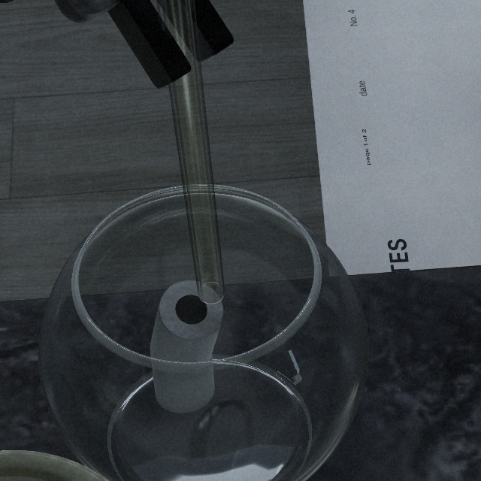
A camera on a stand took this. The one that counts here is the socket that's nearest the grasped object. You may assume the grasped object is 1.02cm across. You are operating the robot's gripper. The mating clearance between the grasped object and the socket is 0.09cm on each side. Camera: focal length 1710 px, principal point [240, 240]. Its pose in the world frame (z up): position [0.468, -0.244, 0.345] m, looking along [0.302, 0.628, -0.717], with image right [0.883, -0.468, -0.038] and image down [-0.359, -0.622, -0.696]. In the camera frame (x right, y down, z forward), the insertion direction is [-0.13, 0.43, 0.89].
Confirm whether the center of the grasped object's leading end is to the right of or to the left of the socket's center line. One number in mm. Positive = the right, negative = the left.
5.5

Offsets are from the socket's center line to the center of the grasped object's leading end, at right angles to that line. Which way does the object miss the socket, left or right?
right

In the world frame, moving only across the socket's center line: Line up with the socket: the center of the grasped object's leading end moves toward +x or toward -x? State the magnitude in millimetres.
-x, 7.5 mm

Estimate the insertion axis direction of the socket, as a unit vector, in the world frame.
[0.00, 0.35, -0.94]

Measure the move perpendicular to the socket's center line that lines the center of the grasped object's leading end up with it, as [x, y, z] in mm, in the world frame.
[-7.5, -0.3, -0.1]

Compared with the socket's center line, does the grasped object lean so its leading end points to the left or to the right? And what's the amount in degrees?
right, 9°

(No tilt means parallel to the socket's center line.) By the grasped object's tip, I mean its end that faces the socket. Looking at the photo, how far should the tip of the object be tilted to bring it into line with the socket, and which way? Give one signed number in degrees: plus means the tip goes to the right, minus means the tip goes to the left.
-9°

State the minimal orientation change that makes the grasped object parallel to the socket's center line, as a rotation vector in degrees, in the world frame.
[5, 8, 3]

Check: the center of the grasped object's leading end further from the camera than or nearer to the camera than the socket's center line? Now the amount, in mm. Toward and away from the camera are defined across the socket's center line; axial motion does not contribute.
further, 5.1 mm

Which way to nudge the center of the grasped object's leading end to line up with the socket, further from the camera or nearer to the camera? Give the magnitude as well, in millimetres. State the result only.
nearer, 5.1 mm

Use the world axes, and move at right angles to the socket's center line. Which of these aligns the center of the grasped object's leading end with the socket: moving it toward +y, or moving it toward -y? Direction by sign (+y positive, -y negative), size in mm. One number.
-0.3
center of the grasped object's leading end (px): [211, 292]
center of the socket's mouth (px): [191, 309]
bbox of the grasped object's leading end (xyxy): [197, 279, 225, 304]
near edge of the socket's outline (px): [187, 323]
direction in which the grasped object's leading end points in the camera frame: [0.04, 0.44, 0.90]
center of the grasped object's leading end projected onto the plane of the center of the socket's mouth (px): [208, 301]
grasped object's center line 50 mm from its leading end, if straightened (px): [227, 233]
